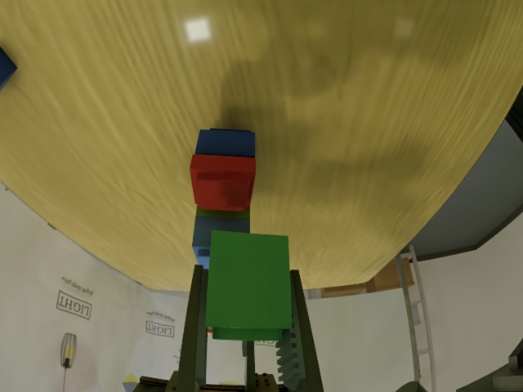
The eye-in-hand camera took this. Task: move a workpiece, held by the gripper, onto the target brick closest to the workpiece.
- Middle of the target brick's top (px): (221, 197)
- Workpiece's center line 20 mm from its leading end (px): (245, 288)
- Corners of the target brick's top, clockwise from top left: (193, 179), (250, 183), (245, 212), (197, 209)
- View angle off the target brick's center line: 56°
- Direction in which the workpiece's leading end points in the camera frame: [0.00, -0.84, 0.54]
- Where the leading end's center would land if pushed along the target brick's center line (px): (247, 200)
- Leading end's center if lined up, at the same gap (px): (217, 244)
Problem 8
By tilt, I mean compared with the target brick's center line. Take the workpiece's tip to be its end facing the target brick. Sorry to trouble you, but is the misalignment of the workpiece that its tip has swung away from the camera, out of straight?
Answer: No
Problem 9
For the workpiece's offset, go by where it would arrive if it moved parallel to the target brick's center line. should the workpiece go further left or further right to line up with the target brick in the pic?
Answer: further left
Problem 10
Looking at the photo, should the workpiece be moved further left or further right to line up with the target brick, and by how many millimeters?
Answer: Further left, 13.2 mm
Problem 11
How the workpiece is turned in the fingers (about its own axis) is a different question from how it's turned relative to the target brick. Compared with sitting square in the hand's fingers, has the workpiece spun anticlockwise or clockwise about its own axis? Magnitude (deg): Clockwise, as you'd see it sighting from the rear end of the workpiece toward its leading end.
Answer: 0°
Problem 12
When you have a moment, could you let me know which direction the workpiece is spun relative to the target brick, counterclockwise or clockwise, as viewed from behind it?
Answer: Clockwise
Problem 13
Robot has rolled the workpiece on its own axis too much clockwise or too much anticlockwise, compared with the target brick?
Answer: clockwise
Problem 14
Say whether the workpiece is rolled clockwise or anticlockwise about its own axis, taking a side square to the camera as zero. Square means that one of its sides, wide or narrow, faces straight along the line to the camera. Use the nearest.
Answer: Clockwise
